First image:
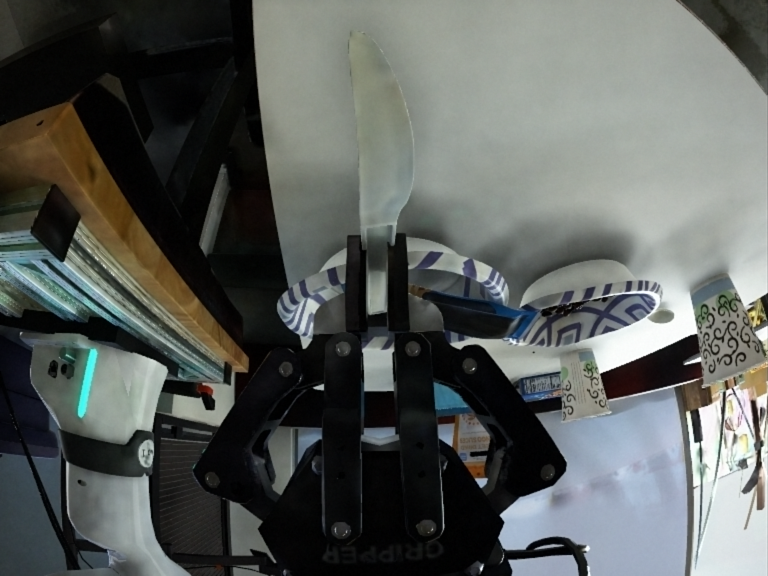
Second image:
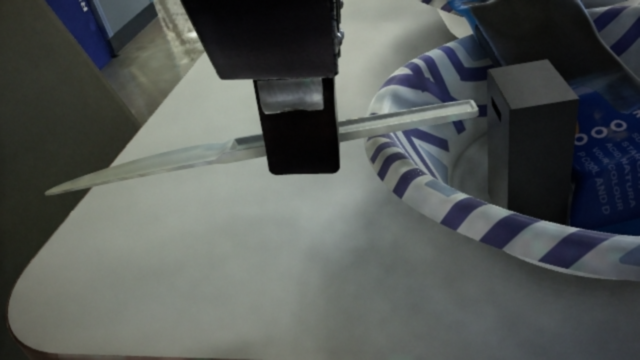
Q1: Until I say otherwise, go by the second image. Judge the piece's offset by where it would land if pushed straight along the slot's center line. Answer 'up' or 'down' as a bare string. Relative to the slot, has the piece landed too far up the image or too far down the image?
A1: up
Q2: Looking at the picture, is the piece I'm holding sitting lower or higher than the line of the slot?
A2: higher
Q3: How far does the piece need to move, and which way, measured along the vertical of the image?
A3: 1.4 mm toward the bottom
